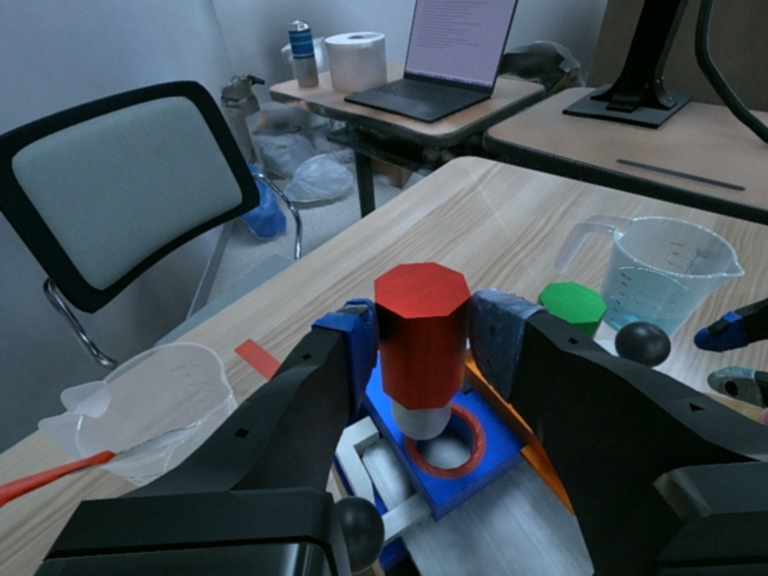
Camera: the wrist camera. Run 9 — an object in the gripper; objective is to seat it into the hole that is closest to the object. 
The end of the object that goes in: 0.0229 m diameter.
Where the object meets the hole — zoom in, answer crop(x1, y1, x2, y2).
crop(330, 210, 630, 510)
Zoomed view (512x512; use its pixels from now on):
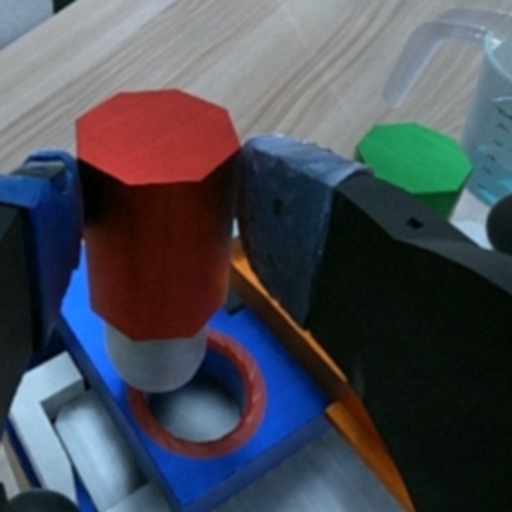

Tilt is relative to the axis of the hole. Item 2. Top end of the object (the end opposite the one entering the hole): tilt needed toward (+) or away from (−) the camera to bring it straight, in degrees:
6°

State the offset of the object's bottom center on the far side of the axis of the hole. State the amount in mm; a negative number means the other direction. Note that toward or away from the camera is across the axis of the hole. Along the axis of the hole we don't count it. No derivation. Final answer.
2.2

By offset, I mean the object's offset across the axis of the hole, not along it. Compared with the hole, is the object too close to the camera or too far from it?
Too far

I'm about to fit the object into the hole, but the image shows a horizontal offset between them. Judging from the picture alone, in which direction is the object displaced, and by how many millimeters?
Left, 9.6 mm.

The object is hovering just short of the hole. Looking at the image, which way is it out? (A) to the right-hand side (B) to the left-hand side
B

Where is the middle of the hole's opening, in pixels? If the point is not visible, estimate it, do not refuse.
(195, 386)

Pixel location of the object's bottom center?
(155, 353)

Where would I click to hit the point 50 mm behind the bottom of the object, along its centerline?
(155, 189)

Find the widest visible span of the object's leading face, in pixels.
91 px

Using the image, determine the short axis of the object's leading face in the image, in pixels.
77 px

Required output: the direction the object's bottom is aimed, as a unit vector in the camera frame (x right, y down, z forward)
[0.06, 0.81, 0.58]

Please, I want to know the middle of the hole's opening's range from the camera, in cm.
16.7 cm

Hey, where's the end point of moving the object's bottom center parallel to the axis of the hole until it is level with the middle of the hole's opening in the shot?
(155, 374)

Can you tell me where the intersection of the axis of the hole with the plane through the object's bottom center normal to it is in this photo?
(196, 365)
